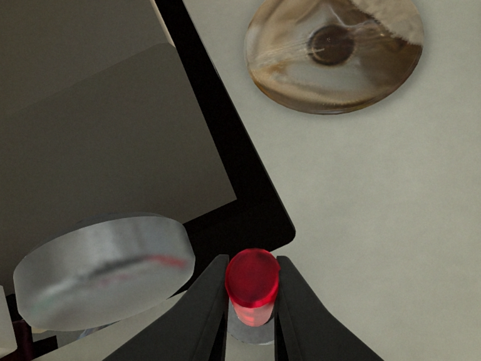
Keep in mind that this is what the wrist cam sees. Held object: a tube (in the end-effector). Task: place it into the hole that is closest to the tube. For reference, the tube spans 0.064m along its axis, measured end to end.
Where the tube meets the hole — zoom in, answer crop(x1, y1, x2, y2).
crop(220, 260, 320, 360)
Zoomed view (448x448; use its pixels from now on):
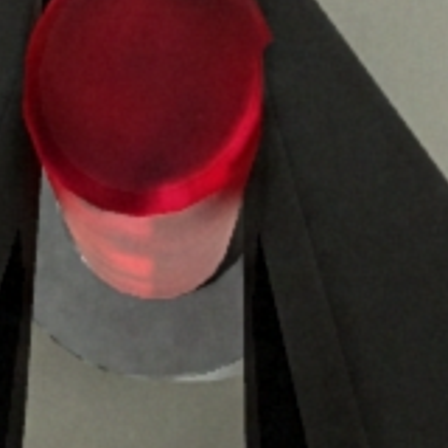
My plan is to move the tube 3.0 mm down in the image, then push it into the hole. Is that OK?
Not yet. That move goes the wrong way. Swing the tube's tail end 7° left and 2° down in the image, pivoting on its leading end. Shift the tube 3.0 mm up in the image. Then slide it straight in.
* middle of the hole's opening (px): (156, 191)
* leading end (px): (151, 220)
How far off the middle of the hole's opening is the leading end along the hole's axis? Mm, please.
Unclear when looking along the axis: about 0 to 16 mm. A look from the side would help.
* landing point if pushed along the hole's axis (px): (164, 227)
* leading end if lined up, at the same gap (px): (142, 183)
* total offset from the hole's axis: 3.1 mm
